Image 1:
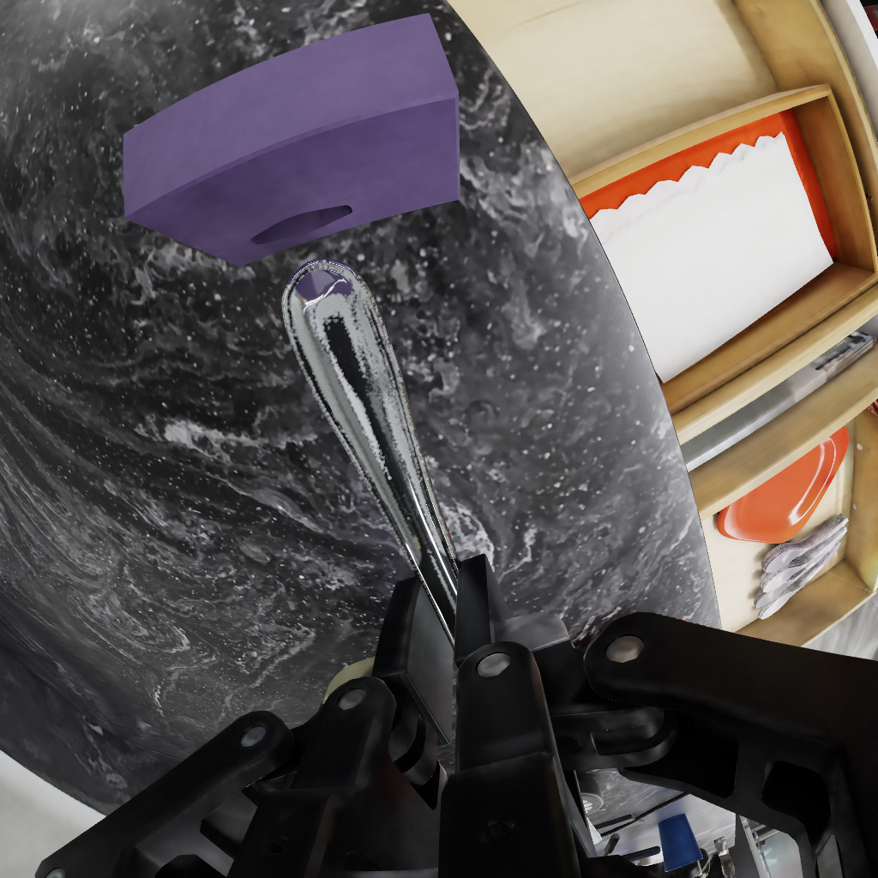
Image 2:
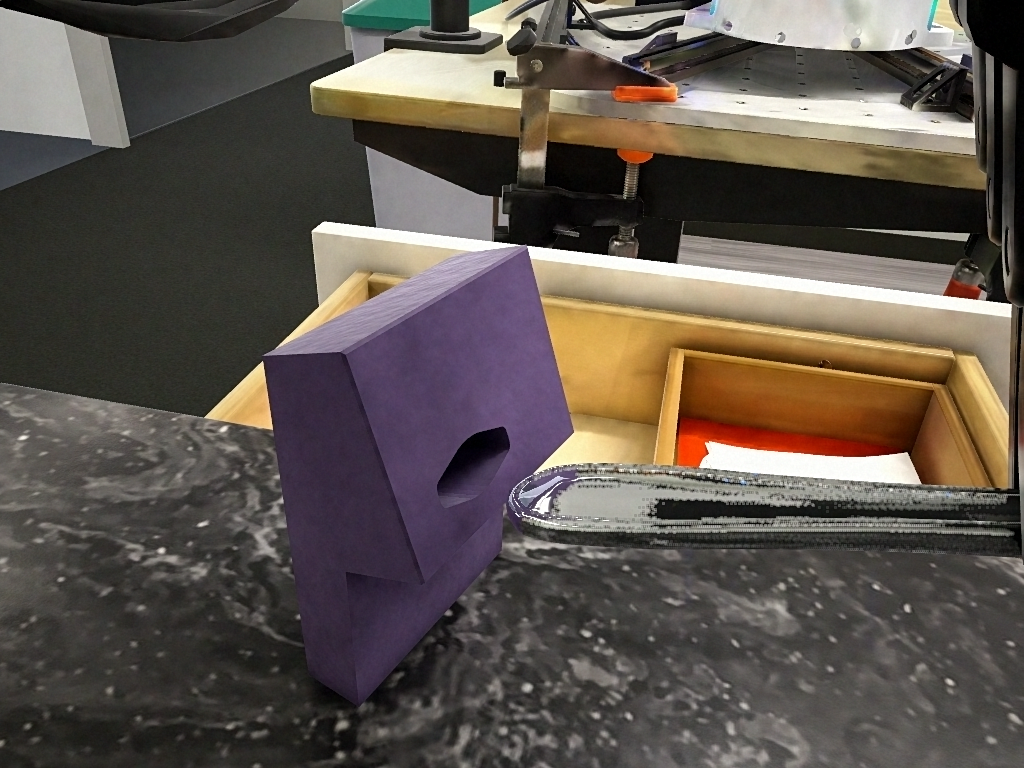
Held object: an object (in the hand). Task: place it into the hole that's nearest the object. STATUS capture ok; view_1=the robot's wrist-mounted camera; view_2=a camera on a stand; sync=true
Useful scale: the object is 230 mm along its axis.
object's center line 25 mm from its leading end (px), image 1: [351, 367]
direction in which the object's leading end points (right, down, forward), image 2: [-0.89, 0.04, 0.45]
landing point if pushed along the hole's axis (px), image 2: [479, 495]
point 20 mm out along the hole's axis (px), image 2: [572, 471]
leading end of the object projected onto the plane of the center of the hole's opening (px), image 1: [303, 234]
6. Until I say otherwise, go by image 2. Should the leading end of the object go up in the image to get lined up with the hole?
yes
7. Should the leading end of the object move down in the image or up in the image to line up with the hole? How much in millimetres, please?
5.3 mm up
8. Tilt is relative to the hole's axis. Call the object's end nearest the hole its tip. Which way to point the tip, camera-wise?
Away from the camera.
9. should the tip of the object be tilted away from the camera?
yes
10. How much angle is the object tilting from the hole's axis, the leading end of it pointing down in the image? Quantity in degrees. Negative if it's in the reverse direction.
+3
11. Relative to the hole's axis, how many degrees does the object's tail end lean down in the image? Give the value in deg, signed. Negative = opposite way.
-3
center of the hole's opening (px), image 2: [475, 465]
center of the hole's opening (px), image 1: [300, 224]
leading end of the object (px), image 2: [510, 498]
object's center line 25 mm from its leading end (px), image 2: [649, 502]
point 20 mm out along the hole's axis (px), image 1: [319, 314]
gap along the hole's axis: 6.9 mm
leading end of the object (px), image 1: [308, 262]
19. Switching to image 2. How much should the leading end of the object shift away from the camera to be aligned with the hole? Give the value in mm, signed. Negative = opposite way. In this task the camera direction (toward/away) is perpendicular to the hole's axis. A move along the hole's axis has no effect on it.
-1.8
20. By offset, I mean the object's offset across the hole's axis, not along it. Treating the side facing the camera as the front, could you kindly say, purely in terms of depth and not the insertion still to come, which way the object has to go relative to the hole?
Toward the front
